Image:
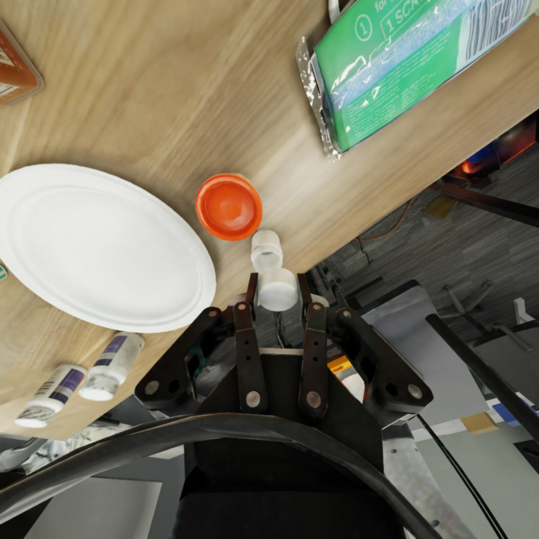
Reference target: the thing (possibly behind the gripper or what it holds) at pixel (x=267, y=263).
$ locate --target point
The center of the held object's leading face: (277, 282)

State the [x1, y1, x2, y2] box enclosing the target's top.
[252, 250, 282, 275]
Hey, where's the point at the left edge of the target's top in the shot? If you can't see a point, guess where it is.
(252, 265)
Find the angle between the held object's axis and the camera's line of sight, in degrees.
41°
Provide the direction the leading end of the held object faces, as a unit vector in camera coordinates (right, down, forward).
[0.01, -0.60, 0.80]
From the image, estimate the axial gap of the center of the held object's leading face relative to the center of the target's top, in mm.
26.3 mm
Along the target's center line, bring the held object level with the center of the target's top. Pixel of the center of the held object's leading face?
(275, 265)
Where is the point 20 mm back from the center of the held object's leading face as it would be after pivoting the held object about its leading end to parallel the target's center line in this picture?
(279, 298)
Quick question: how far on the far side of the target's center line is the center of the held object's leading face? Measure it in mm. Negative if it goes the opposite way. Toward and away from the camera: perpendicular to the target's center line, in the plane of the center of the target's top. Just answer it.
3.3
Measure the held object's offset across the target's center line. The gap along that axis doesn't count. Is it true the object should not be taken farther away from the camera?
Yes
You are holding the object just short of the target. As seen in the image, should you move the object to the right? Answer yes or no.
No
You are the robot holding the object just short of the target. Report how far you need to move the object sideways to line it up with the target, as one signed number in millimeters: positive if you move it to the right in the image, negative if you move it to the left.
-7.1 mm
